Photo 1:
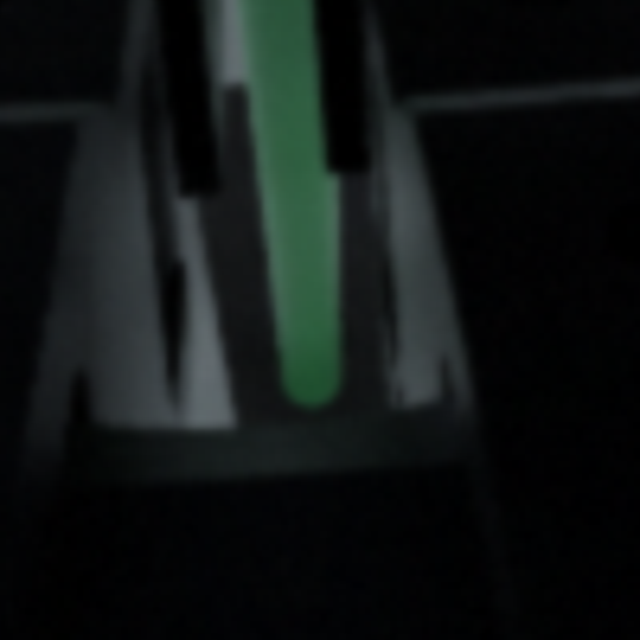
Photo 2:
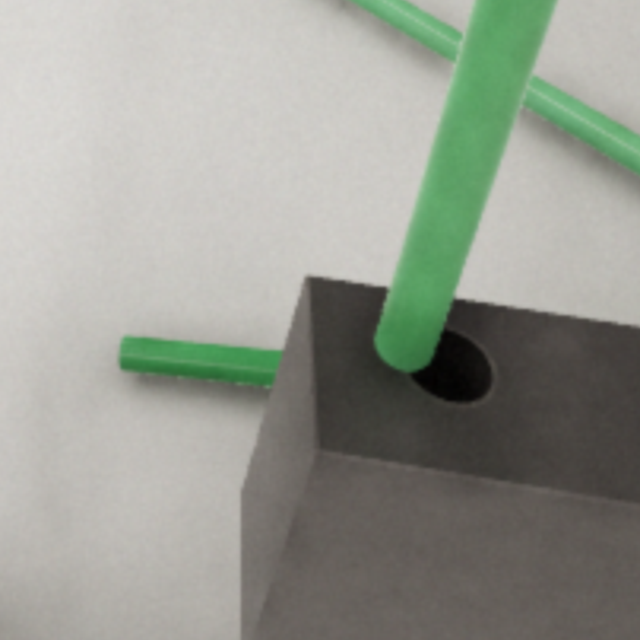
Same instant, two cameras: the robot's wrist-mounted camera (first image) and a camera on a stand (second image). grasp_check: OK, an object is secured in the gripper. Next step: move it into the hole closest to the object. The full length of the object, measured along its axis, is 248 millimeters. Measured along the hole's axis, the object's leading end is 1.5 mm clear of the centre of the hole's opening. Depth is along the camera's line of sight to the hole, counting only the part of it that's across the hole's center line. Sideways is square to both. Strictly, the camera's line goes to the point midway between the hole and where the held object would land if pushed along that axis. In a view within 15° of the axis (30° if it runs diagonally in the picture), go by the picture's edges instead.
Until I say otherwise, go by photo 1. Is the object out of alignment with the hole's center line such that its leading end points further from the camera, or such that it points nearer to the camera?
Further
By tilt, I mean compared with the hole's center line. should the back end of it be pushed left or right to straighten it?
left
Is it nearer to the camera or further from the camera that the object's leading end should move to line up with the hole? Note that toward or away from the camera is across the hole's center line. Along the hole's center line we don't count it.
Further
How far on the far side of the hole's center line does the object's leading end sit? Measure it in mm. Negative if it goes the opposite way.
-5.6
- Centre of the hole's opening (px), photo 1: (310, 339)
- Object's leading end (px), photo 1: (311, 378)
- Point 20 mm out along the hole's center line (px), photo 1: (286, 289)
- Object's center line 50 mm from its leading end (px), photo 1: (301, 267)
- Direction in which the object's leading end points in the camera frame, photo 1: [0.06, 0.40, 0.91]
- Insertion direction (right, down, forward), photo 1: [0.19, 0.45, 0.87]
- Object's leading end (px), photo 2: (404, 345)
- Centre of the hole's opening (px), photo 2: (447, 364)
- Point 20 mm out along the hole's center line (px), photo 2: (490, 262)
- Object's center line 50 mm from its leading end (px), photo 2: (485, 89)
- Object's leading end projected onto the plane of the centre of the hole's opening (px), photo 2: (401, 352)
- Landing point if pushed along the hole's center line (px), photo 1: (313, 381)
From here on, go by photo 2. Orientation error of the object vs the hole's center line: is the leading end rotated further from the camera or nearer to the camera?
Further
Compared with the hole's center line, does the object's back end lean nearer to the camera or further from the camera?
Nearer
